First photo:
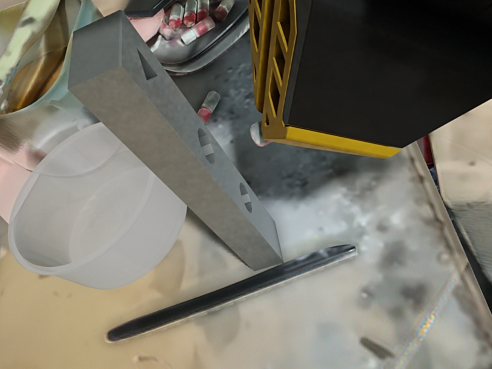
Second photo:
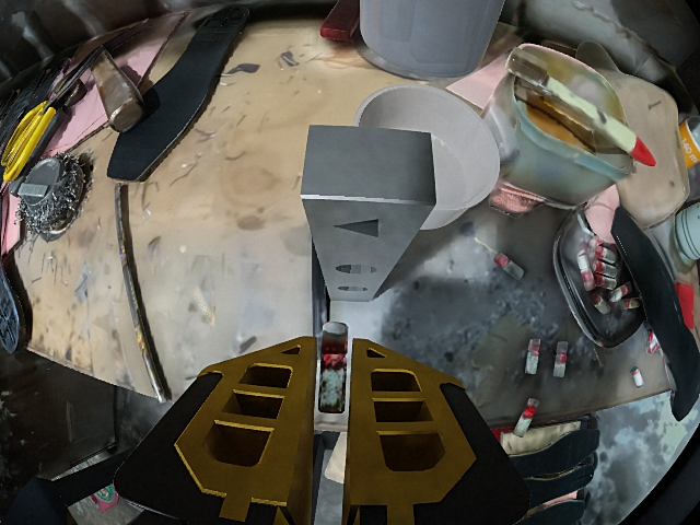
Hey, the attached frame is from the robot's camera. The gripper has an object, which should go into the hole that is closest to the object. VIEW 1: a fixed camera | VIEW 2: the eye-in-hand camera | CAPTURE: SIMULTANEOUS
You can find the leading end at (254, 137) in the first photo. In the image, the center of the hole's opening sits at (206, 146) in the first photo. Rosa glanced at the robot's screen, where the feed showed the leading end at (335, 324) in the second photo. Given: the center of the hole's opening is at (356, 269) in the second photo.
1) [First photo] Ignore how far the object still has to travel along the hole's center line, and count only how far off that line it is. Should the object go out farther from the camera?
Yes
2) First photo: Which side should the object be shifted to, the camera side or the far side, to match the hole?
The far side, 6 mm.
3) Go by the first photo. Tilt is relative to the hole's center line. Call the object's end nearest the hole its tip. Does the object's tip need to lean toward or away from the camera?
It needs to lean toward the camera.
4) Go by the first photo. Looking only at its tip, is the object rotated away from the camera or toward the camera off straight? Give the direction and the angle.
Away from the camera, 8°
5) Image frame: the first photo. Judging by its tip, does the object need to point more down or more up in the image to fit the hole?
up
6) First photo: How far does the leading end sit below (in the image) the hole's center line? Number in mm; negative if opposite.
3
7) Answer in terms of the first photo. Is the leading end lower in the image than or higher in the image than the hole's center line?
Lower
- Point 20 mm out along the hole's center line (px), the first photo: (257, 127)
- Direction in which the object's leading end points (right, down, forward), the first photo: [-0.85, 0.40, 0.35]
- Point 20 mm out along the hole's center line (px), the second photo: (353, 328)
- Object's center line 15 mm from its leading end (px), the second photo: (333, 370)
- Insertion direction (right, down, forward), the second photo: [0.04, -0.97, 0.24]
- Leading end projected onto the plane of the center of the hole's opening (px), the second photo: (338, 267)
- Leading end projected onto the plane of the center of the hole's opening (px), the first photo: (205, 155)
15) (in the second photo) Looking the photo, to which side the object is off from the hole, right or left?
Left
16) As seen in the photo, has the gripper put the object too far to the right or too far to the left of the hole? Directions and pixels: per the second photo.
It has put it too far to the left.
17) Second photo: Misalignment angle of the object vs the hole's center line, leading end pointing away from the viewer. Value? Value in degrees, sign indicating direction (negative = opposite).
10
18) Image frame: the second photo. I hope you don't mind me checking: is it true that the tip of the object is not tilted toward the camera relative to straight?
Yes
